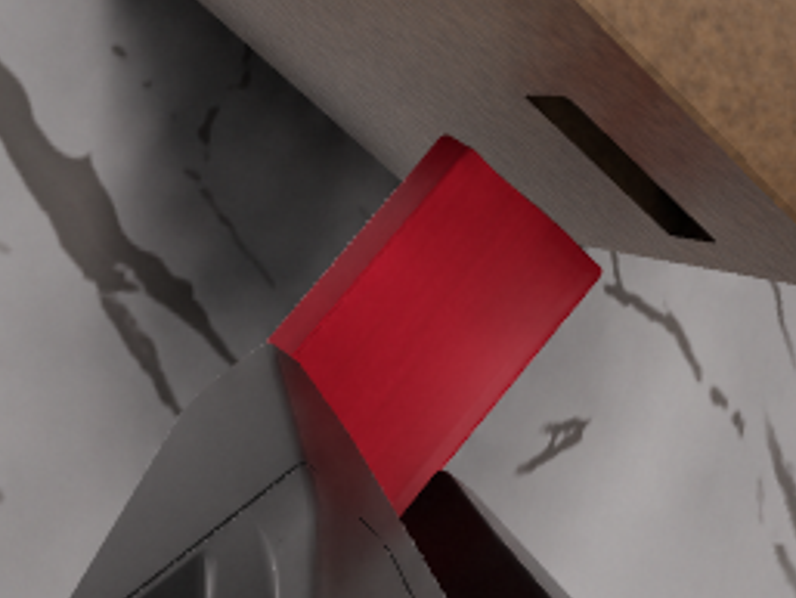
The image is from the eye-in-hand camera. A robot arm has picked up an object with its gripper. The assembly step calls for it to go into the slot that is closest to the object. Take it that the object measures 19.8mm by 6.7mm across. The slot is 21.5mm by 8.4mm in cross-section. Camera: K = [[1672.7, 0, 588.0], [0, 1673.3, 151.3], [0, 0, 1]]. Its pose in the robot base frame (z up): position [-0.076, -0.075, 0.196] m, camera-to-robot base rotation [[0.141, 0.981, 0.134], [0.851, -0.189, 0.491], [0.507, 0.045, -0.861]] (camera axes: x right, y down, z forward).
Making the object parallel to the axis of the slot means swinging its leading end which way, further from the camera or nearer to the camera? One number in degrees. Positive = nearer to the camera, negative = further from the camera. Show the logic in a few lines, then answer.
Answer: If it were straight, the object would be seen about 76° from end-on
It's seen about 85° from end-on
Its tail end leans 85 - 76 = 9° further from the camera, so its leading end points nearer to the camera
Final answer: -9
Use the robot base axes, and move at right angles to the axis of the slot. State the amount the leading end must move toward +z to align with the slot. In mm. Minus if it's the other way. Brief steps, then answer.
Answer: Move to the right ≈ 5.5 mm, along [0.69, 0.58, 0.44]
Move further from the camera ≈ -4.5 mm, along [0.34, 0.28, -0.90]
z: 5.5 × 0.44 + -4.5 × -0.9 = 6.5 mm
Final answer: 6.5
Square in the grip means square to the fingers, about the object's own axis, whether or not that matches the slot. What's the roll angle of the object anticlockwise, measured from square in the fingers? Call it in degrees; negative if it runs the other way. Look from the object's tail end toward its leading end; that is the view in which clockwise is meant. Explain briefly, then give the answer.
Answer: Across its leading end, its midline runs from (457, 136) to (593, 260)
Square in the fingers, that would run from (459, 137) to (591, 259)
So it's rolled about 2° anticlockwise
Final answer: 2
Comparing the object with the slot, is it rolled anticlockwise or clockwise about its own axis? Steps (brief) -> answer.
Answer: Across its leading end, its midline runs from (457, 136) to (593, 260)
Matched to the slot, that would run from (454, 135) to (596, 262)
So it's rolled about 4° clockwise
Final answer: Clockwise
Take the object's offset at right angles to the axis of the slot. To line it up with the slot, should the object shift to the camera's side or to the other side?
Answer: the camera's side
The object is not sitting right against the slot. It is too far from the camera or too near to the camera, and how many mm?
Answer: Too far from the camera, by 4.5 mm.
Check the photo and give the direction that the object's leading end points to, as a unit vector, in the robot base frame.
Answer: [-0.64, 0.75, 0.18]
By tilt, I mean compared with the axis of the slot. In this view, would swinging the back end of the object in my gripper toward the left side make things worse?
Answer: Yes
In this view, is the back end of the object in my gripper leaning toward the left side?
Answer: Yes
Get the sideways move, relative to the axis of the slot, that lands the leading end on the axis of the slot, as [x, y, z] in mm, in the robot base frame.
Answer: [2.2, 1.9, 6.5]
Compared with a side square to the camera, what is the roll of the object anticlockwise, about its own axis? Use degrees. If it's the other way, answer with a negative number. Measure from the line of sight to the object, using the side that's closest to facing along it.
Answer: -29
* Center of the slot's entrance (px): (621, 169)
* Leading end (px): (527, 200)
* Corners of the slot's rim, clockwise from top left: (522, 94), (567, 96), (719, 244), (669, 236)
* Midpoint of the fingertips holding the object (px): (350, 447)
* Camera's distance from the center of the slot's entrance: 15.5 cm
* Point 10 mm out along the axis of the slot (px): (560, 255)
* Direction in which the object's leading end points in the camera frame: [0.63, -0.76, 0.12]
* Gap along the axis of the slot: 6.5 mm
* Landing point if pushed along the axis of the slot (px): (566, 147)
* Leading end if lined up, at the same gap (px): (582, 224)
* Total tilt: 10°
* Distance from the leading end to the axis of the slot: 7.1 mm
